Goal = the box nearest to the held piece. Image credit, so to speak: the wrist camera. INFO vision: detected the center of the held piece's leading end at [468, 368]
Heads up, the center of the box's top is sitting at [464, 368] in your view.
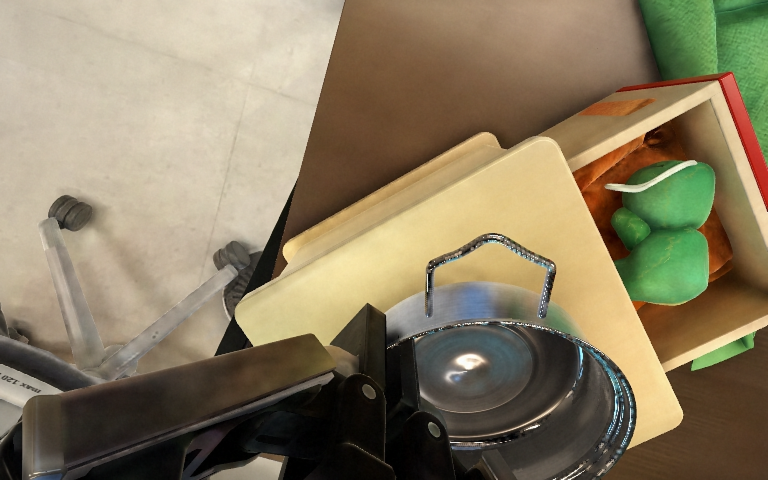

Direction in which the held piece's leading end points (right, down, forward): [0.03, -0.51, 0.86]
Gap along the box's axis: 20.4 mm
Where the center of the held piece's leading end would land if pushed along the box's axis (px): [460, 344]

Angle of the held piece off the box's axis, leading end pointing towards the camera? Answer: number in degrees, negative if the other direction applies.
15

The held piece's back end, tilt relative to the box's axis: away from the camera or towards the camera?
Away

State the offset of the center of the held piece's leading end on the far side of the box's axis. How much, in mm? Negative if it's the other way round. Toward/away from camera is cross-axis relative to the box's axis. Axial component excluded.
-11.6

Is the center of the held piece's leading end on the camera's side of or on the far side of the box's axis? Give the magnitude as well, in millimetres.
Camera's side, 11.6 mm
